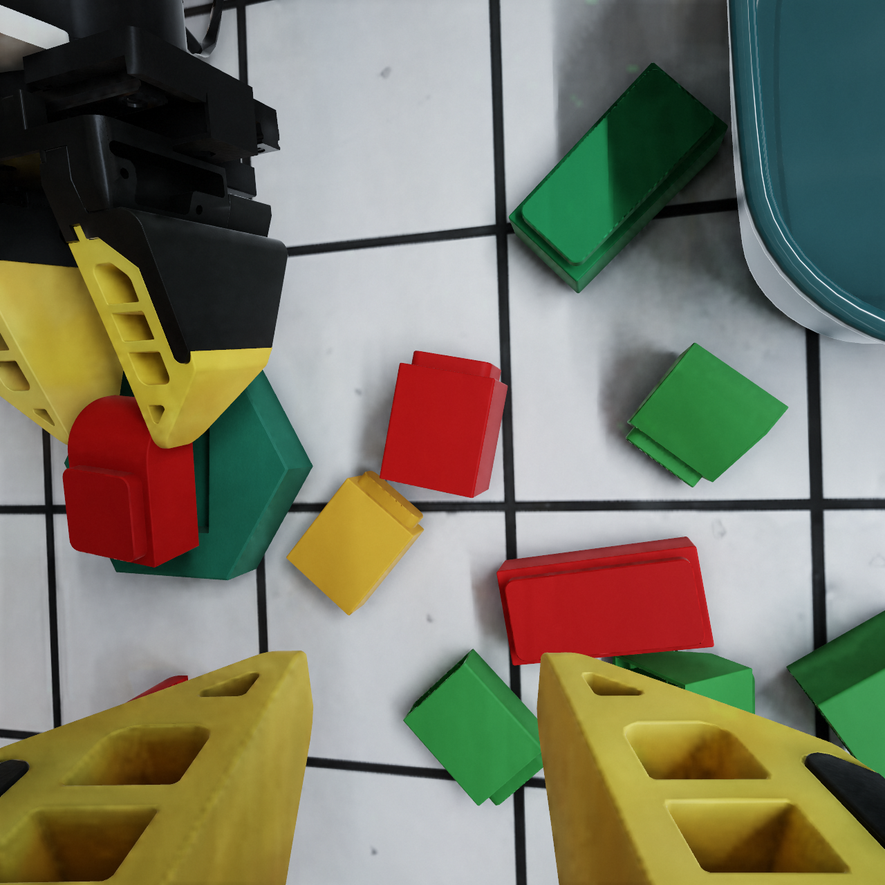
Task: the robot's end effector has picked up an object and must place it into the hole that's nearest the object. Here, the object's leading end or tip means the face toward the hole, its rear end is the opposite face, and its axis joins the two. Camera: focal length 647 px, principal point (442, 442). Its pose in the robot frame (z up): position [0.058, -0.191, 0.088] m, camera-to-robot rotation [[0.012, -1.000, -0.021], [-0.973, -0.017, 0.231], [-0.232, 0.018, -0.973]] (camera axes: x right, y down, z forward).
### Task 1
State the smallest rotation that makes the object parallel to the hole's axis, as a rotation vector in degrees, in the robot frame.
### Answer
[8, 11, 0]
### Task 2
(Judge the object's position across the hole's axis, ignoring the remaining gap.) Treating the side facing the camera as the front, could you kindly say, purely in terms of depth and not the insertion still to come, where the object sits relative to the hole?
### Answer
In front of it
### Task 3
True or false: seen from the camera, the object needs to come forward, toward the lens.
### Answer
False
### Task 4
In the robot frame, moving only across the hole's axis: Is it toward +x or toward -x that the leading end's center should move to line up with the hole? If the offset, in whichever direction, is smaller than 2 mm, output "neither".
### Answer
neither
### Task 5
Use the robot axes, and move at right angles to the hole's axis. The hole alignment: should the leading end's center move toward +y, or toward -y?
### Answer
+y
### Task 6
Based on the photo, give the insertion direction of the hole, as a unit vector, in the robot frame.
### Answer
[0.00, 0.00, -1.00]
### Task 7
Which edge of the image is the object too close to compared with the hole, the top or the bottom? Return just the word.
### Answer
bottom
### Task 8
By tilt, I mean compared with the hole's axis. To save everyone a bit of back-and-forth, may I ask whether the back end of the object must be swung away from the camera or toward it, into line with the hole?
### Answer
Toward
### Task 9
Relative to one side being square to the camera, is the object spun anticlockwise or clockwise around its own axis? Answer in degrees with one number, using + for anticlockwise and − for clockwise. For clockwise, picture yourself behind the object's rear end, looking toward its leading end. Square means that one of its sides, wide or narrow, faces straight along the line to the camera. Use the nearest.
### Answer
-20
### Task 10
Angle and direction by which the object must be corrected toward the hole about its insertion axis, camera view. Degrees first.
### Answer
4° counterclockwise
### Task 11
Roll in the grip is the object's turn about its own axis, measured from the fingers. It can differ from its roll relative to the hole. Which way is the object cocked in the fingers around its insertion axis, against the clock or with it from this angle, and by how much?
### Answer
With the clock, 6°
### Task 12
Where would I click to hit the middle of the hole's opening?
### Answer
(170, 466)
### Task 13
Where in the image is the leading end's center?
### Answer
(156, 470)
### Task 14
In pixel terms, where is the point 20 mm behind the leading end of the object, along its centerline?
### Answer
(106, 486)
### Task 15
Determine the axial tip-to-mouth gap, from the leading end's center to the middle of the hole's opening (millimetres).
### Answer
25 mm
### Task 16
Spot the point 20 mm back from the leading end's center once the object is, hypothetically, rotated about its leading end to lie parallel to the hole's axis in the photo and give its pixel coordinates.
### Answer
(112, 474)
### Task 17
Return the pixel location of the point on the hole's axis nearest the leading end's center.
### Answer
(121, 470)
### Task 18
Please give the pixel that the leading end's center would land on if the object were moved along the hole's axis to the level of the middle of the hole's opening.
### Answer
(202, 466)
